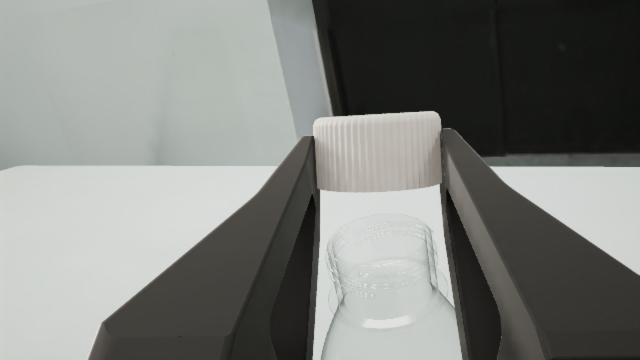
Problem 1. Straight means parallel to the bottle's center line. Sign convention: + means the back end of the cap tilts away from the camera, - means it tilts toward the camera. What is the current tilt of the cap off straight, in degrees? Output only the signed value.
+17.2

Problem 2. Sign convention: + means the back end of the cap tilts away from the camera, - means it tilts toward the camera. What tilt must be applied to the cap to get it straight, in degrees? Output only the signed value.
-17.2

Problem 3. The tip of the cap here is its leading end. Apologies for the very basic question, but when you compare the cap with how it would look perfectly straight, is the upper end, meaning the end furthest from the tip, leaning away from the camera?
Yes

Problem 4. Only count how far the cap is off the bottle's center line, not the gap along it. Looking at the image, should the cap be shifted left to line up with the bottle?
Yes

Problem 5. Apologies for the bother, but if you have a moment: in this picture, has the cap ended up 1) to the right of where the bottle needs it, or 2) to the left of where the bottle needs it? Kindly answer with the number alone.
1

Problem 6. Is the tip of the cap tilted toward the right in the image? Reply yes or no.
no

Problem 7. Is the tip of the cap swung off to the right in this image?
No.
